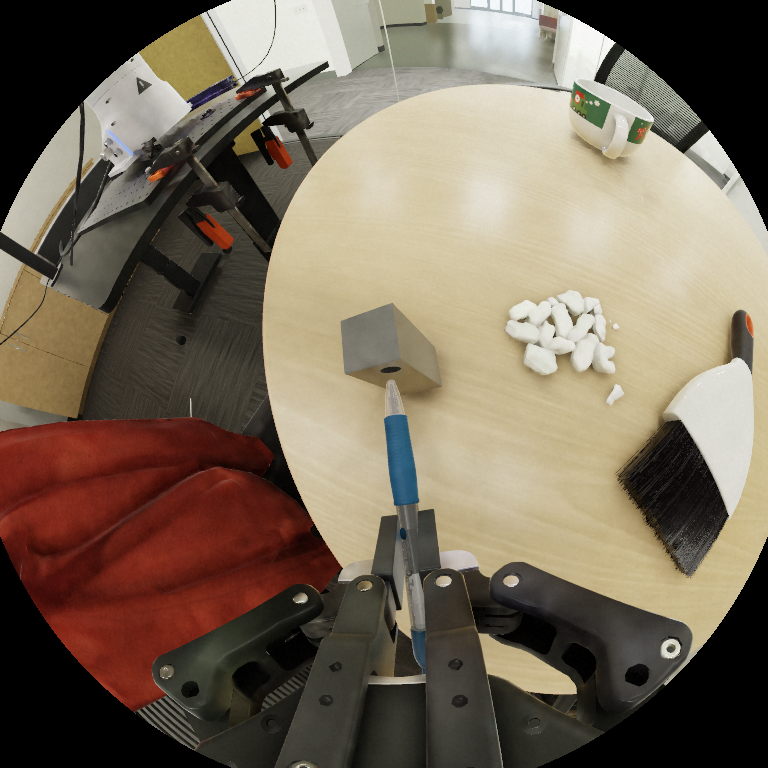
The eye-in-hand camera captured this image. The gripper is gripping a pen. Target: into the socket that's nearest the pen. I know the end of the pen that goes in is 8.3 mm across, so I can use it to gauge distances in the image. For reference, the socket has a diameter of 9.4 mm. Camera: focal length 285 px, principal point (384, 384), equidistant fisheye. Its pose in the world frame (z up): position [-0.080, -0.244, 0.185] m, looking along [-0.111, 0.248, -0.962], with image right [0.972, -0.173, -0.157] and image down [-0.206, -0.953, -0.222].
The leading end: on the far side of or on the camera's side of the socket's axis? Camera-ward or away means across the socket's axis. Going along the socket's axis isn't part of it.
far side
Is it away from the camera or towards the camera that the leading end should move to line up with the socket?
towards
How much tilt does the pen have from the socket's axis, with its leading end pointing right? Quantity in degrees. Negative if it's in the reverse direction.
-1
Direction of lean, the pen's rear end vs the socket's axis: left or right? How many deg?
right, 1°
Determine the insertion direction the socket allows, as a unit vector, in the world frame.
[0.06, 1.00, 0.00]
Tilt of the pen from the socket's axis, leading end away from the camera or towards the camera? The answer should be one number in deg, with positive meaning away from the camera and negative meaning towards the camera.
10
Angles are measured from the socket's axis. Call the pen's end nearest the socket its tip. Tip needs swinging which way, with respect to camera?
Toward the camera.
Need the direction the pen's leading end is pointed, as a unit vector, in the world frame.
[0.02, 0.99, -0.17]
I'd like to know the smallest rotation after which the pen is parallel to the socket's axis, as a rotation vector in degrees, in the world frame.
[10, -1, -2]
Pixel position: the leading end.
(390, 381)
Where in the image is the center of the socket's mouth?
(390, 369)
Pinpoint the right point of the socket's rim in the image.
(400, 368)
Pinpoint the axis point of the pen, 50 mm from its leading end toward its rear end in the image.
(405, 487)
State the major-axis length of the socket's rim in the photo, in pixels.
21 px
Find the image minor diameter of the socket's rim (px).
6 px
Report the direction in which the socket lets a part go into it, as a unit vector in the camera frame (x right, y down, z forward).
[-0.12, -0.96, 0.24]
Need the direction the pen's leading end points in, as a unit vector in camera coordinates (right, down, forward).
[-0.12, -0.91, 0.40]
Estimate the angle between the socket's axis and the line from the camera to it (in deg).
73°
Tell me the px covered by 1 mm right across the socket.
2.2
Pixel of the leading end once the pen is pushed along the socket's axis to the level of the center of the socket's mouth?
(389, 374)
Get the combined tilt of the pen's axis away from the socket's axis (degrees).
10°
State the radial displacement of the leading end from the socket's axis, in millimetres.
8 mm
